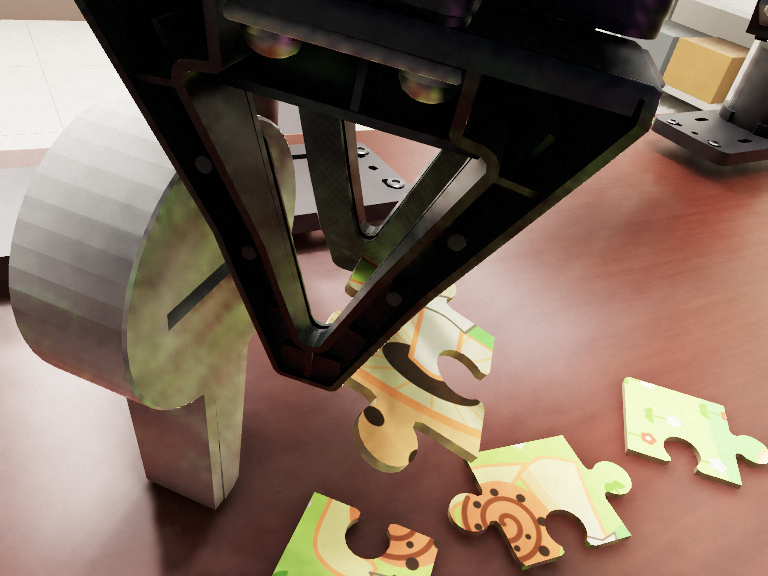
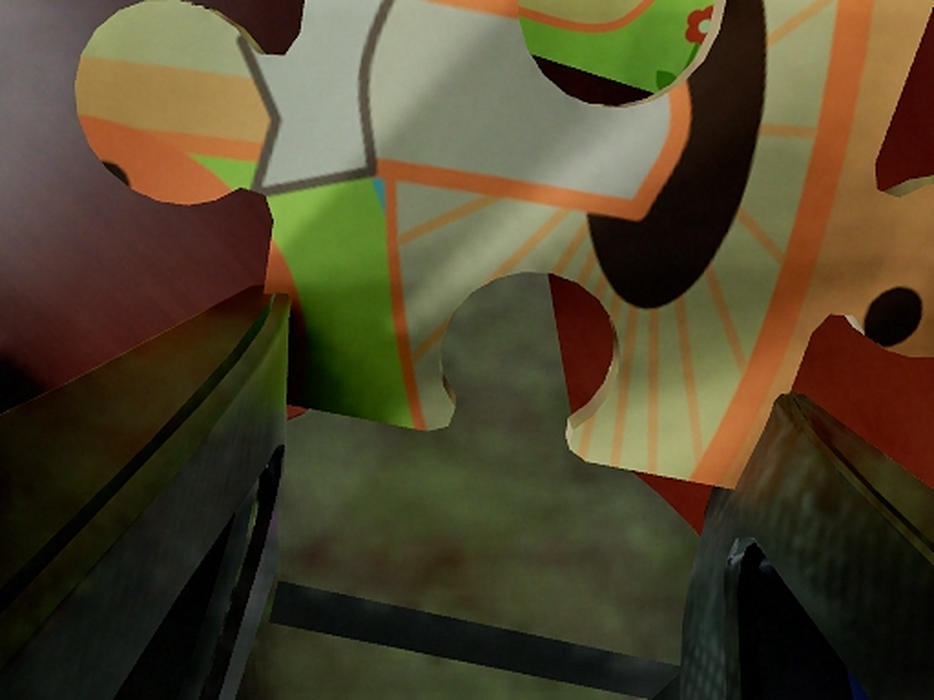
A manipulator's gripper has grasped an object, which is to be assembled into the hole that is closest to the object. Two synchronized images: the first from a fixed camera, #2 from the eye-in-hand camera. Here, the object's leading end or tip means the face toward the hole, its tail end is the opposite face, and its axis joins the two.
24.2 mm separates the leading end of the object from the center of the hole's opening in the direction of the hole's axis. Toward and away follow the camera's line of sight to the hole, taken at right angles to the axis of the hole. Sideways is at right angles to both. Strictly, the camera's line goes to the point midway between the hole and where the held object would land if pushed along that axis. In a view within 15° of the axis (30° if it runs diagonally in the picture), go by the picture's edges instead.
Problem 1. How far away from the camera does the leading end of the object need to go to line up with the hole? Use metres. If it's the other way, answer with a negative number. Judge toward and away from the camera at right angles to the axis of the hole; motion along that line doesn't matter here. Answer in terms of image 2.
-0.0005
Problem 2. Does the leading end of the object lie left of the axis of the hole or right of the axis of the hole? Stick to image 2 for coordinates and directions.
left
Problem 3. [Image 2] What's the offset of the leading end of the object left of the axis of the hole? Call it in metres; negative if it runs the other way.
0.0084
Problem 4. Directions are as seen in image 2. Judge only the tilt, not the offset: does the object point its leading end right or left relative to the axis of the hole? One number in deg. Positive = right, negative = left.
15
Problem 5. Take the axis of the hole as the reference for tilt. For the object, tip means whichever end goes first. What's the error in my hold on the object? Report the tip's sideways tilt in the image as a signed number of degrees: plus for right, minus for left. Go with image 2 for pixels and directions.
15°
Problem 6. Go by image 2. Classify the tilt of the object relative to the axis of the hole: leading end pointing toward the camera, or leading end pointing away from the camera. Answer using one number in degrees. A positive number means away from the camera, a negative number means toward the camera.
-18
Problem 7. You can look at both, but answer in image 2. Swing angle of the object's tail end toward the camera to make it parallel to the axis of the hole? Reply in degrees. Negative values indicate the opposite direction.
18
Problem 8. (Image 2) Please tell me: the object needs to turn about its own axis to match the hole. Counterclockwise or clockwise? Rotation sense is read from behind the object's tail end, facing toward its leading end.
counterclockwise
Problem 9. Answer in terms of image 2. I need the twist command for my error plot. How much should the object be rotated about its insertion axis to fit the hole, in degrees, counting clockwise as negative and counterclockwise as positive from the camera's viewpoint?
3°
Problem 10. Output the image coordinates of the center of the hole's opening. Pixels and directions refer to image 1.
(227, 267)
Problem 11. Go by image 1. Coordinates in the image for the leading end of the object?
(339, 299)
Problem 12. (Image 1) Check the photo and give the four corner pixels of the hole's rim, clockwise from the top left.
(167, 314), (274, 216), (273, 231), (168, 331)
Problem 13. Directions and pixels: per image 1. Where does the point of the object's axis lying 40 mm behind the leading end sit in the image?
(481, 392)
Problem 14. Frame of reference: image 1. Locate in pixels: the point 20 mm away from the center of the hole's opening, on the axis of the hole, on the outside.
(309, 297)
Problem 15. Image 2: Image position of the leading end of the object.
(506, 439)
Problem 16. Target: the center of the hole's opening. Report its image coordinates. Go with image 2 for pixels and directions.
(491, 646)
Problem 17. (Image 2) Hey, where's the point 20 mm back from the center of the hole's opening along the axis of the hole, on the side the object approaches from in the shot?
(573, 530)
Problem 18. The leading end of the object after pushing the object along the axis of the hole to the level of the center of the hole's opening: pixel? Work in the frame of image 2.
(421, 593)
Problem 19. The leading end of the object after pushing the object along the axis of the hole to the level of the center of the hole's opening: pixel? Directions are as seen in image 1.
(244, 265)
